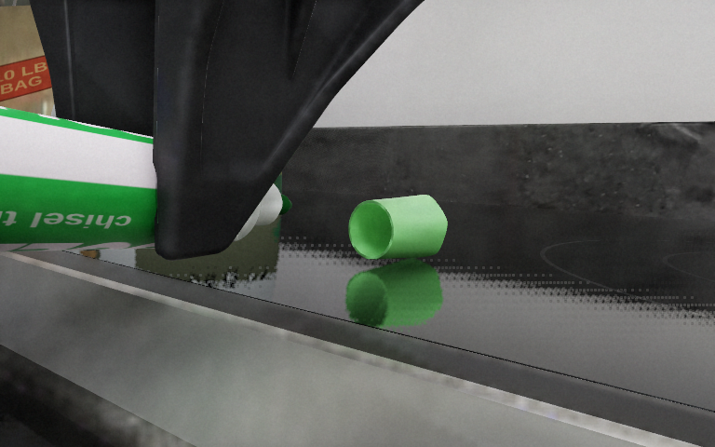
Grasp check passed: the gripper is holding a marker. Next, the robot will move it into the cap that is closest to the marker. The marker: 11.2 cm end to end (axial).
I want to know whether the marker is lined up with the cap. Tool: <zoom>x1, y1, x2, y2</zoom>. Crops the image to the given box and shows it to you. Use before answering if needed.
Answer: <zoom>180, 80, 400, 300</zoom>
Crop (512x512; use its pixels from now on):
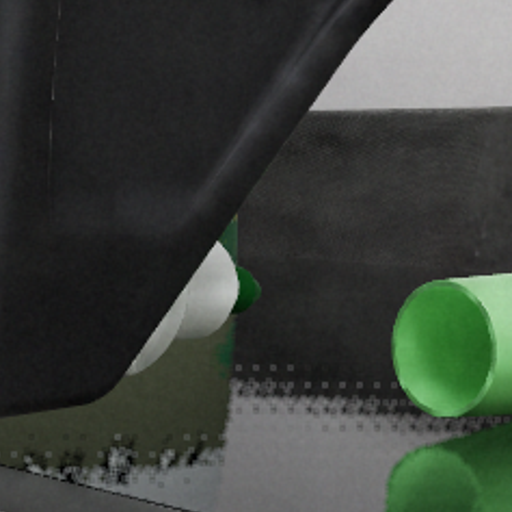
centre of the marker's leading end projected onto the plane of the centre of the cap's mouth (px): (460, 288)
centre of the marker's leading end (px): (254, 291)
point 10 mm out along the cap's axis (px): (382, 353)
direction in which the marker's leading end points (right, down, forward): [0.48, 0.02, 0.88]

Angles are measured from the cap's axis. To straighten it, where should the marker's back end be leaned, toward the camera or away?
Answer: It should be leaned away from the camera.

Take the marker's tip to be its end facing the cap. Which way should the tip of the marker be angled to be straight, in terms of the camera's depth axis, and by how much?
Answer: Toward the camera, 13°
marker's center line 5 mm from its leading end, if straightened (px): (213, 292)
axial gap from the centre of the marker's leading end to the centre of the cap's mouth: 31 mm
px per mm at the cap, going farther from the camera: 6.8

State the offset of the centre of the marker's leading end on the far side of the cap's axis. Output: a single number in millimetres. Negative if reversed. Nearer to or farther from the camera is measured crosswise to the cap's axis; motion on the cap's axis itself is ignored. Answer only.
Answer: -3

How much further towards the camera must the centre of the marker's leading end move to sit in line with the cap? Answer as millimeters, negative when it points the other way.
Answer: -3
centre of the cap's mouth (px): (442, 349)
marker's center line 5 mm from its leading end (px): (222, 288)
